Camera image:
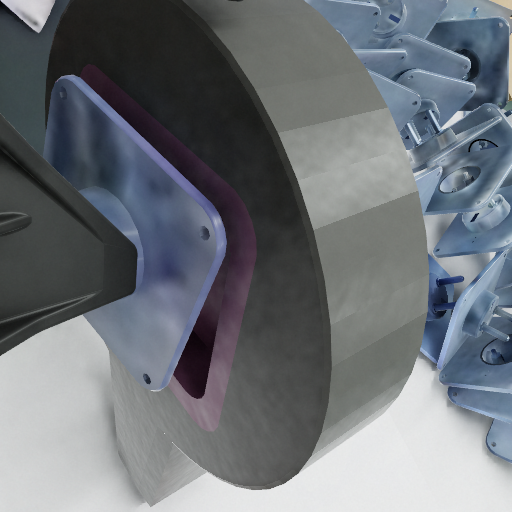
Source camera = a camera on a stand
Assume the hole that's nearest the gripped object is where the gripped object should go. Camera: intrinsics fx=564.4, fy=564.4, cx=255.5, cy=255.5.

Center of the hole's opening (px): [147, 253]
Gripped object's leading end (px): [117, 239]
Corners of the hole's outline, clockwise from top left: [91, 89], [236, 226], [201, 411], [93, 270]
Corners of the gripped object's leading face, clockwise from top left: [65, 60], [240, 226], [163, 399], [38, 248]
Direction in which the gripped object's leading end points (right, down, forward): [0.66, -0.30, 0.69]
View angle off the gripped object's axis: 58 degrees
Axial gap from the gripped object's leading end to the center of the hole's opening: 9.8 mm
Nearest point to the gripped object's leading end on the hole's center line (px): [115, 264]
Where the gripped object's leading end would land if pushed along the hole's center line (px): [149, 229]
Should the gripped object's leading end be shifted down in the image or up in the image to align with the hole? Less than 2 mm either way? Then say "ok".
Down
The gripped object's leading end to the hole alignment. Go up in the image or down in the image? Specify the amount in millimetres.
6.1 mm down
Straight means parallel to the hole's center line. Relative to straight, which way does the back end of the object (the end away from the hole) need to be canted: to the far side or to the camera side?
Far side
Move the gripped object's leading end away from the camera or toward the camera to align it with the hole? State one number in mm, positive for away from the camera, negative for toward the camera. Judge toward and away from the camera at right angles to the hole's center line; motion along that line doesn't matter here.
6.6
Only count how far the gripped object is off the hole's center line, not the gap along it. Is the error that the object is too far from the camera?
No
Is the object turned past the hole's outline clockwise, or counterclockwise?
clockwise
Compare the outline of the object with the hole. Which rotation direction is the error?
Clockwise
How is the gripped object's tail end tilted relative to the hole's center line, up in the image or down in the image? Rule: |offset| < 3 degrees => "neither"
neither
